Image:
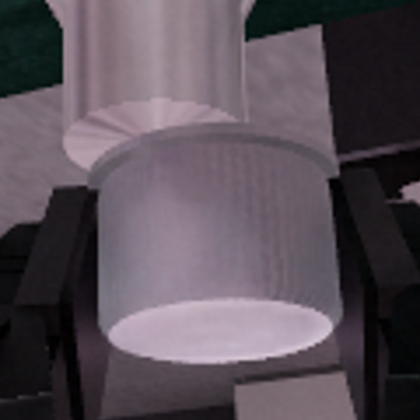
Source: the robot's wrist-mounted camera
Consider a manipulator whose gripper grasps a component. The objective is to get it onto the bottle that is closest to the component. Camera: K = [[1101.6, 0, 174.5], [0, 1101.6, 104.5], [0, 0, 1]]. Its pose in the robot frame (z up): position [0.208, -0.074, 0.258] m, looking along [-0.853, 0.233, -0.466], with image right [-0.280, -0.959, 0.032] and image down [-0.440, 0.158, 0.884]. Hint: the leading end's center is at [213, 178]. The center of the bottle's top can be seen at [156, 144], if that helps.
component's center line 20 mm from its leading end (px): [219, 318]
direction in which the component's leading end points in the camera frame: [-0.03, -0.88, 0.46]
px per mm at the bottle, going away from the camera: 3.1
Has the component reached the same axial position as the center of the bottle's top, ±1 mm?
no
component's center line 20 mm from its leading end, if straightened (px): [220, 318]
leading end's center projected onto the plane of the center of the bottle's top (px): [211, 142]
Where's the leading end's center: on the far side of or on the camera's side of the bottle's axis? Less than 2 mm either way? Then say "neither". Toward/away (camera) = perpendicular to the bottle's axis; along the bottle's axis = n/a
neither
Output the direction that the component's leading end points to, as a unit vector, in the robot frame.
[0.00, 0.00, -1.00]
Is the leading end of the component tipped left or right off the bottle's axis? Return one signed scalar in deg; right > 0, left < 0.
0
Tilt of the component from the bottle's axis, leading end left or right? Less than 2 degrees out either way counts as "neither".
neither
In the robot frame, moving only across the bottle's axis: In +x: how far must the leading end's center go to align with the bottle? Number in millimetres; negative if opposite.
1.8
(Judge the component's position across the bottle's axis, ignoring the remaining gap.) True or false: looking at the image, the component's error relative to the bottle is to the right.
True
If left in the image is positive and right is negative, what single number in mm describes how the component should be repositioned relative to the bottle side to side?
+7.8 mm
